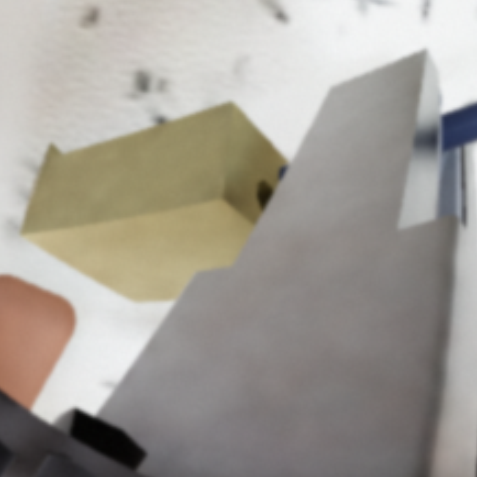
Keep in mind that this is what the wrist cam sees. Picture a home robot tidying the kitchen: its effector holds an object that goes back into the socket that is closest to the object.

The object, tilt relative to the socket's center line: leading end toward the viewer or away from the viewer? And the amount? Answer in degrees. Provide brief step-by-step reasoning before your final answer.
If it were straight, the object would be seen about 66° from end-on
It's seen about 59° from end-on
Its back end leans 66 - 59 = 7° toward the viewer, so its leading end points away from the viewer
=> 7° away
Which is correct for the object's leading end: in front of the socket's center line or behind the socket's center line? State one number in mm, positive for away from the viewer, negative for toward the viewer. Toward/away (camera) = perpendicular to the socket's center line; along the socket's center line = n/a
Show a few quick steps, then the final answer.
Leading end at [287, 180], socket at [266, 198]
Gap along the axis ≈ 5.4 mm
Pushed straight in, it lands at [257, 188]
Its miss has a component of 6.3 px toward the viewer
Scale that way ≈ 2.84 px/mm
Offset = 6.3 / 2.84 = 2.2 mm
=> -2.2
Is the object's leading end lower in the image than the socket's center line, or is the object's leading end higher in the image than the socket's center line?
higher
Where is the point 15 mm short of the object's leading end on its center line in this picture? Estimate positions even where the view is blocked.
[375, 155]
